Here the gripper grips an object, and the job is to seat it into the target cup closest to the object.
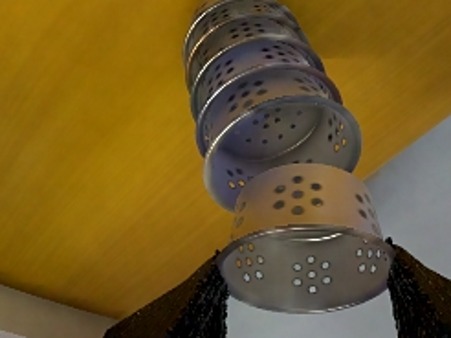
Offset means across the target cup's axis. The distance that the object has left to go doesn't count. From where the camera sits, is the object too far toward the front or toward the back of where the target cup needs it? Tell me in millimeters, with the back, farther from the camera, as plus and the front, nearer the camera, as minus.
+10.8 mm
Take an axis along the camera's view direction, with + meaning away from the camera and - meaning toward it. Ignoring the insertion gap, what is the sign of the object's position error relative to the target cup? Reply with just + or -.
+
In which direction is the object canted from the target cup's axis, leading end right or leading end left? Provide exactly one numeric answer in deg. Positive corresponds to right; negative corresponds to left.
16
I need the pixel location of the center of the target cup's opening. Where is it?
(285, 164)
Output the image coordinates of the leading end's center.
(304, 205)
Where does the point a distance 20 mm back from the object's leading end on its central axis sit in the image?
(305, 244)
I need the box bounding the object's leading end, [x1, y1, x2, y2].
[237, 160, 371, 240]
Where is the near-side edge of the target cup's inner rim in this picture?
(265, 109)
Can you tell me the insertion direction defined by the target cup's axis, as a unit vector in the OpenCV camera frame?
[-0.34, -0.68, 0.66]
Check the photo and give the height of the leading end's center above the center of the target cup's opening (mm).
16.8
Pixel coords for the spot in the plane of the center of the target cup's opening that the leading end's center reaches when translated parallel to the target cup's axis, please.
(294, 178)
